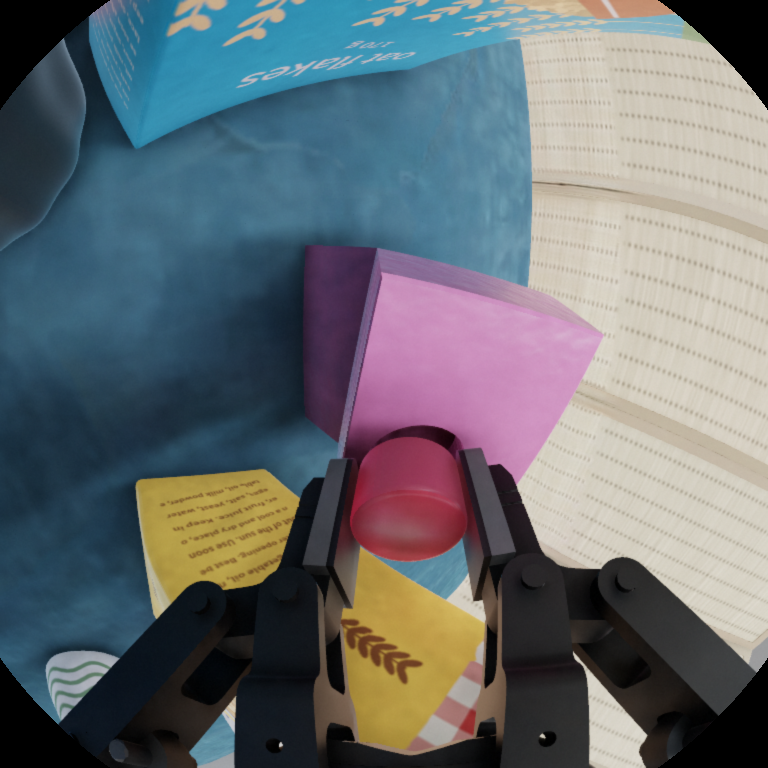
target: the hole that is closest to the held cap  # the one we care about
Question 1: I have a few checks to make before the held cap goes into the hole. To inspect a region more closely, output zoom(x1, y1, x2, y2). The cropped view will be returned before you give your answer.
zoom(340, 360, 540, 560)
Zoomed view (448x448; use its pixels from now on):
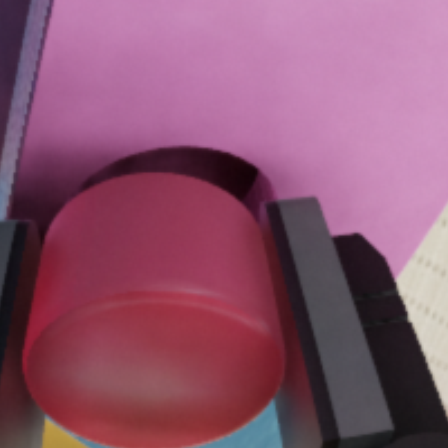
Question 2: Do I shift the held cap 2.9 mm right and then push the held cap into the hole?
No. Swing the held cap's back end 4 degrees right and 9 degrees farther from the camera, pivoting on its leading end. Then make that move, and push it straight in.
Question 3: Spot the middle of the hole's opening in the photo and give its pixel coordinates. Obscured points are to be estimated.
(170, 231)
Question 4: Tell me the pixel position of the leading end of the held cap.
(153, 264)
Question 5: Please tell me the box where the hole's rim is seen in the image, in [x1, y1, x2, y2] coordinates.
[58, 146, 280, 300]
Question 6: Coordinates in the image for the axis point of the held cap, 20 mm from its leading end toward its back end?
(153, 379)
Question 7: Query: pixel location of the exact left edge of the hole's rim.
(59, 247)
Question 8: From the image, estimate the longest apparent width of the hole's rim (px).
225 px
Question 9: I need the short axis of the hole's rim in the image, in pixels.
151 px
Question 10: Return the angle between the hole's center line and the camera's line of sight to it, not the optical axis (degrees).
48 degrees
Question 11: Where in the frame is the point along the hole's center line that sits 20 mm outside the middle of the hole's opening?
(189, 352)
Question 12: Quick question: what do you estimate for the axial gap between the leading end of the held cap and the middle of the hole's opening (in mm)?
5.5 mm
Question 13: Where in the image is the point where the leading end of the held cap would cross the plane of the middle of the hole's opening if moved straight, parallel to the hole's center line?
(149, 234)
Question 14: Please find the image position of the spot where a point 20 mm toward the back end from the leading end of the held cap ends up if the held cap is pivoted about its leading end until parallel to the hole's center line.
(170, 394)
